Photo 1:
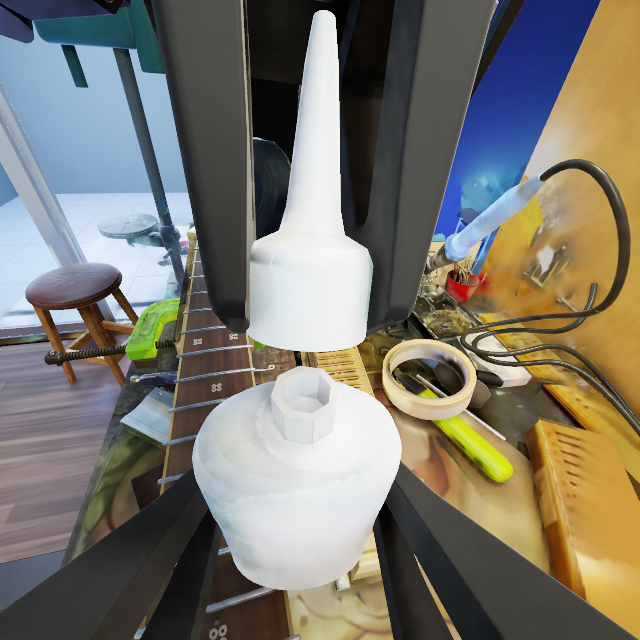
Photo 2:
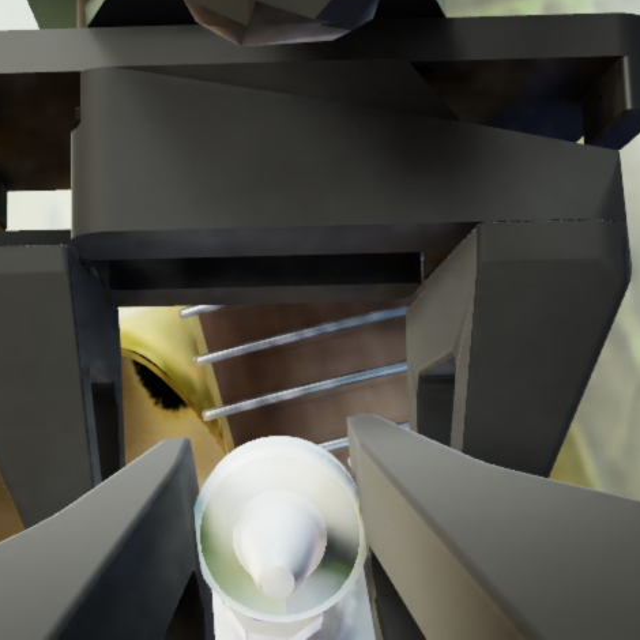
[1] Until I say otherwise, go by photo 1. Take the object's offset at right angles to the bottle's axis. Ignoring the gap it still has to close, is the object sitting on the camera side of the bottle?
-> Yes

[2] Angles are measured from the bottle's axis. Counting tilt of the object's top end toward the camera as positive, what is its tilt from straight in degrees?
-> -23.4°
